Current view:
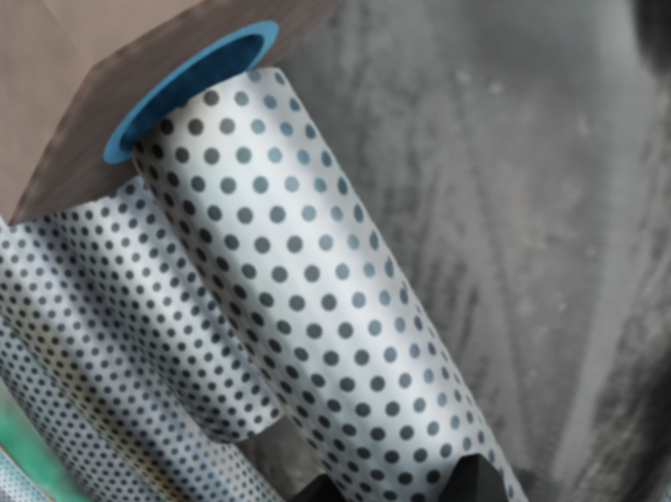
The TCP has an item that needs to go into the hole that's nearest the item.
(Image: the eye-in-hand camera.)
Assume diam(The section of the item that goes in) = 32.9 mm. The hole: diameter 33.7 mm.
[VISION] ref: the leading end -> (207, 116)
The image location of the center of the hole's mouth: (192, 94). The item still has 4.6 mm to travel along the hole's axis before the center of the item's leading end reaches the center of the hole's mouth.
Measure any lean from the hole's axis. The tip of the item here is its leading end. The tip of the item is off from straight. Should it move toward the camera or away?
toward

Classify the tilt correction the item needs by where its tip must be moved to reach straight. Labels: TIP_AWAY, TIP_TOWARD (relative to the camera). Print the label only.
TIP_TOWARD

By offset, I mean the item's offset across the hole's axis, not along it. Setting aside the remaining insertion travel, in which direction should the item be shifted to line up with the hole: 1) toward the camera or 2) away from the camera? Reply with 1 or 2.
1

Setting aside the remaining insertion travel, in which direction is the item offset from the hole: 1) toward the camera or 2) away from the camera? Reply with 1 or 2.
2
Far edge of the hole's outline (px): (203, 108)
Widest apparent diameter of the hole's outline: 182 px
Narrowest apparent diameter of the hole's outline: 41 px
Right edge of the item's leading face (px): (282, 73)
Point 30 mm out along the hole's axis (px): (293, 221)
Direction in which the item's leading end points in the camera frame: [-0.51, -0.86, 0.00]
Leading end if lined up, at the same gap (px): (207, 113)
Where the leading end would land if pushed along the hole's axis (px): (192, 98)
